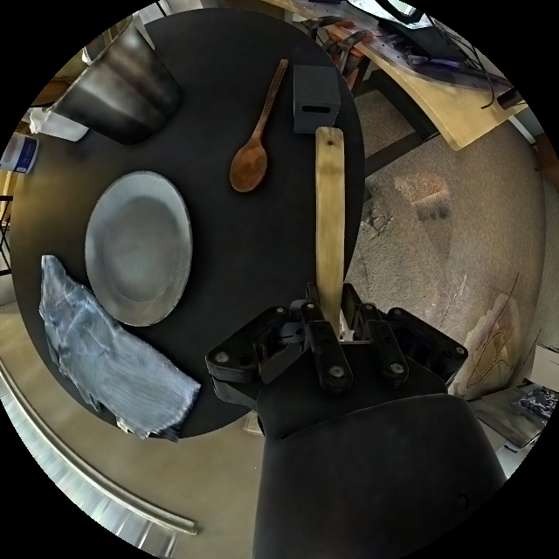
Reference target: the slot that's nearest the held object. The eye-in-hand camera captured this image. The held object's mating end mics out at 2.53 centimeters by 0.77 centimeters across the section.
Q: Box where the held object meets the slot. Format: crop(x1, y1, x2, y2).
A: crop(250, 60, 440, 250)
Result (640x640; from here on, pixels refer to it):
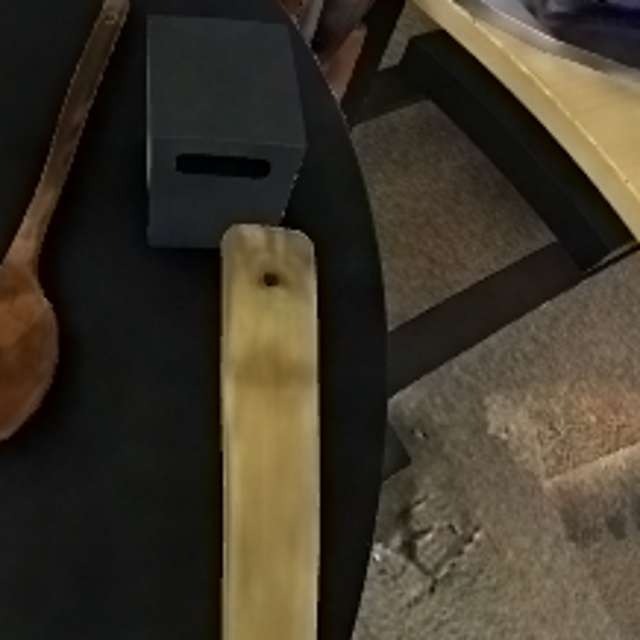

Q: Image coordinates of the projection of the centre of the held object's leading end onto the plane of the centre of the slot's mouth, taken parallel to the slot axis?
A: (260, 153)

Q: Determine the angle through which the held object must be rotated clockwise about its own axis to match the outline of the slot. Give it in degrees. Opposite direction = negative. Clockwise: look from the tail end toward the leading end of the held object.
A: -2

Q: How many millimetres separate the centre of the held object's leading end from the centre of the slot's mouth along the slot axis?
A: 28.6 mm

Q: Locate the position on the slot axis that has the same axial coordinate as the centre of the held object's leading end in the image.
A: (227, 241)

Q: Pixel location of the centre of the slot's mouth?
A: (222, 165)

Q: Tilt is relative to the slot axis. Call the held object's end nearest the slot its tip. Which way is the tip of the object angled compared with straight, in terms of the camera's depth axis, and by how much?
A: Away from the camera, 4°

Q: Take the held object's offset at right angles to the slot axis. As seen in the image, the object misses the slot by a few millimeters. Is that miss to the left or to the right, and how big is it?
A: To the right, 11.1 mm

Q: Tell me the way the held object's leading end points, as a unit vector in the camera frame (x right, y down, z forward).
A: [0.04, -1.00, -0.07]

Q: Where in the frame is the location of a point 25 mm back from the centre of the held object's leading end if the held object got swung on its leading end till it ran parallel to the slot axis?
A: (272, 308)

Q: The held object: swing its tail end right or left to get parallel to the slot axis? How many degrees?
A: 0 degrees

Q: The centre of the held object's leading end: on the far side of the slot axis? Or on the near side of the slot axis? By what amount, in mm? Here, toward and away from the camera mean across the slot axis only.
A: 5.8 mm to the near side

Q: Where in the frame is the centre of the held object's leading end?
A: (267, 230)

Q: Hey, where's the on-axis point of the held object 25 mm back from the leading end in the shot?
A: (271, 304)
